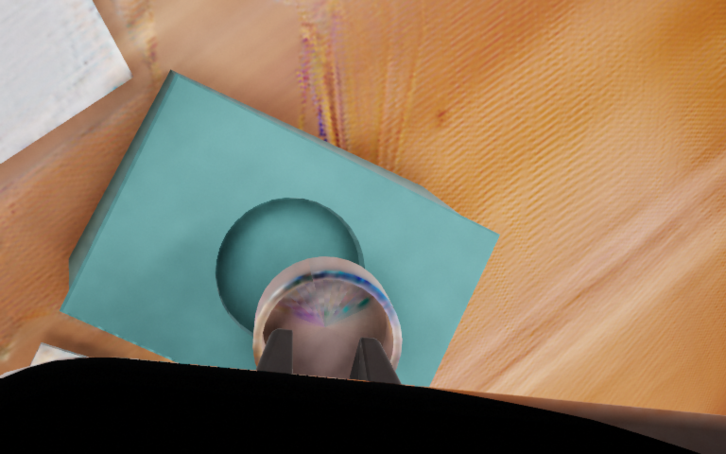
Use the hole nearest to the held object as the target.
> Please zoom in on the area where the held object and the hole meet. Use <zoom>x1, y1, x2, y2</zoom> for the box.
<zoom>100, 64, 490, 454</zoom>
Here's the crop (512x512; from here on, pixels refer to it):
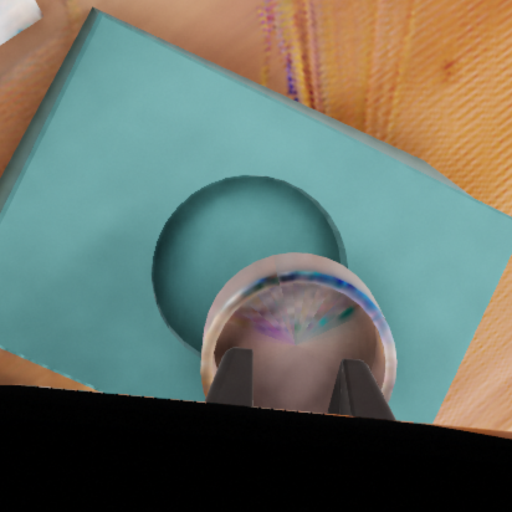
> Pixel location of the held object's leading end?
x=294, y=341
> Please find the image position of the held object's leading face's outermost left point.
x=202, y=341
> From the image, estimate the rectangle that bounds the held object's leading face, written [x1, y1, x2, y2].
[203, 253, 383, 427]
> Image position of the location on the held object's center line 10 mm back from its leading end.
x=298, y=361
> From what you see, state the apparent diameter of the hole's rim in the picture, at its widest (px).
197 px
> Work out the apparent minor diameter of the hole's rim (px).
193 px
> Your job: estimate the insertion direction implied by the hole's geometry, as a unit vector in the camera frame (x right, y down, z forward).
[-0.16, -0.02, 0.99]
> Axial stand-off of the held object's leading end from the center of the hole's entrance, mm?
Hard to tell when looking along the axis: about 5 to 24 mm. A side view would help.
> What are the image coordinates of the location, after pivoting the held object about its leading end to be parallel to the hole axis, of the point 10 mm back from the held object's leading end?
x=303, y=351
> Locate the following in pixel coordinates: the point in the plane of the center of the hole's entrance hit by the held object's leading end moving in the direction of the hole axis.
x=281, y=325
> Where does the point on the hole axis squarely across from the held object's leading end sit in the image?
x=261, y=282
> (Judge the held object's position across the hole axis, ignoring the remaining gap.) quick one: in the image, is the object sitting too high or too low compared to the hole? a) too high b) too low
b
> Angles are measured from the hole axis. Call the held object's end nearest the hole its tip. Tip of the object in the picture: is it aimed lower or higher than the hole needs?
higher
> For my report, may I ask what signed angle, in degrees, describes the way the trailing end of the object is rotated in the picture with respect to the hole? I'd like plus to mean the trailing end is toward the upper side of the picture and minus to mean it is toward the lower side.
-9°
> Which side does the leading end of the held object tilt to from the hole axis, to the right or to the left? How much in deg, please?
Right, 4°
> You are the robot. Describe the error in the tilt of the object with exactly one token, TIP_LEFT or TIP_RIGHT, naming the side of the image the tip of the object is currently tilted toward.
TIP_RIGHT
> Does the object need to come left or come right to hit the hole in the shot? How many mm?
Left, 5 mm
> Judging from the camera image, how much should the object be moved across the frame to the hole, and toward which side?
5 mm toward the left
